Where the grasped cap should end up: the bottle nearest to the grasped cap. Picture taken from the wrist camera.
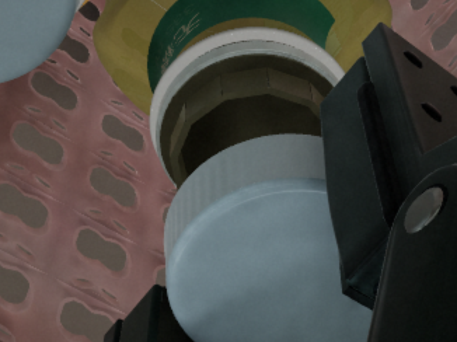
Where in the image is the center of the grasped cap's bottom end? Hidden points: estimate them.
[285, 235]
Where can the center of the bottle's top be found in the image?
[258, 165]
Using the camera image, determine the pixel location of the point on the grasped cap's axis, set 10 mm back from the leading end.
[290, 274]
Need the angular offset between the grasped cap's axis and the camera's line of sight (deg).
37°
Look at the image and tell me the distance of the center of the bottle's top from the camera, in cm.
18.6 cm
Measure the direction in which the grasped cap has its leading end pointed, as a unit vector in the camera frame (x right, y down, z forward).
[-0.11, -0.55, 0.83]
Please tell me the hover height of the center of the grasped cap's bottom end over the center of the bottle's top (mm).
29.2 mm
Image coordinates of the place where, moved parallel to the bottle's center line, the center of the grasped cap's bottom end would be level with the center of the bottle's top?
[271, 141]
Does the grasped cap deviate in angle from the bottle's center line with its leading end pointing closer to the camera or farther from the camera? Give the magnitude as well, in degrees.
0°
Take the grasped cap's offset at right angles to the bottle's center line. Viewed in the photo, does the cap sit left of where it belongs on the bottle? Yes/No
No
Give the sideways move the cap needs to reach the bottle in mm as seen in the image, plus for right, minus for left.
-3.0 mm
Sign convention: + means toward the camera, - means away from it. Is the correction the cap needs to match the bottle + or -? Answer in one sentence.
The correction is -.
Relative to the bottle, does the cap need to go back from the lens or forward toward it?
Back from the lens, 4.9 mm.
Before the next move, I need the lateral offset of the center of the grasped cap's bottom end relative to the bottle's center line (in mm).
5.8 mm
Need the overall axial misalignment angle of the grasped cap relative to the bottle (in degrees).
0°
